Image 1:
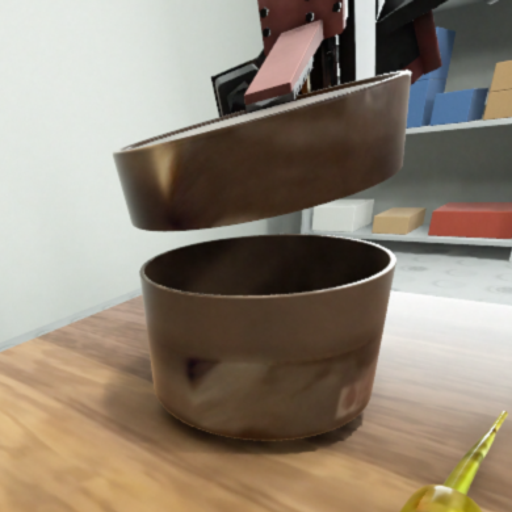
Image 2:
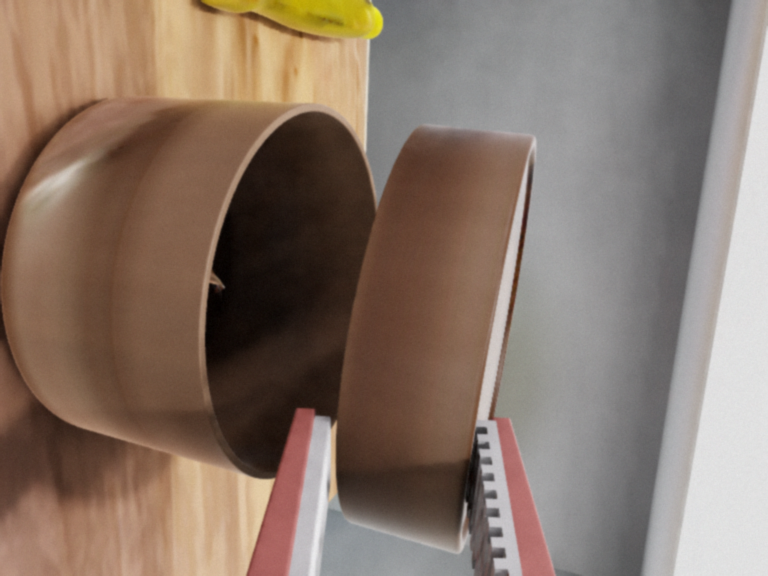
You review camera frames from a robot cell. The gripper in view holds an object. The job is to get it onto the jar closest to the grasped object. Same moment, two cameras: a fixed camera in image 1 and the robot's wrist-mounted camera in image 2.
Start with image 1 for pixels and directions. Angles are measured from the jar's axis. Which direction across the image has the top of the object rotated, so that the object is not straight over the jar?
Left

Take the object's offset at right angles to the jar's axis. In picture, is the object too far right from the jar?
No

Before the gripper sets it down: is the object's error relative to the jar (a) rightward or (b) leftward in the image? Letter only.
b

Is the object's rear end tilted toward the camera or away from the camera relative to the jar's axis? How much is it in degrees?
Toward, 4.1 degrees

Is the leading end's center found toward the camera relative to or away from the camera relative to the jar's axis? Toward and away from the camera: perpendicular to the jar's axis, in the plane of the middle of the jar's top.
Away

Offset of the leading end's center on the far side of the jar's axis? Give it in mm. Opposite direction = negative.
3

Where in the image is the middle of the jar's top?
[258, 258]

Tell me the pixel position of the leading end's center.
[254, 190]

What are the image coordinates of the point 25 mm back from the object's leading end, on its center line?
[246, 116]

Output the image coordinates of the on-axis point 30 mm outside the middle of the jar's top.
[260, 177]

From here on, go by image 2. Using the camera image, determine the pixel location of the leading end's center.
[398, 322]

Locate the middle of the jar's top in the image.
[310, 293]

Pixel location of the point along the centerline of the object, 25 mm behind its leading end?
[498, 341]

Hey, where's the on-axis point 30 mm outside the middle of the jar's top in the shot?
[419, 310]

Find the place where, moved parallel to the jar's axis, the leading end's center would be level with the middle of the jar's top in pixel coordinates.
[307, 308]

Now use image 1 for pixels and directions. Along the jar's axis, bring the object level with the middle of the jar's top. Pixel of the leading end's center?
[252, 256]

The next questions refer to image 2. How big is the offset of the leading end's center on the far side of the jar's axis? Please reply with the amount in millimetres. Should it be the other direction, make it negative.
-1

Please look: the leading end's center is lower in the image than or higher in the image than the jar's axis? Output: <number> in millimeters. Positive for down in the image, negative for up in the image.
4
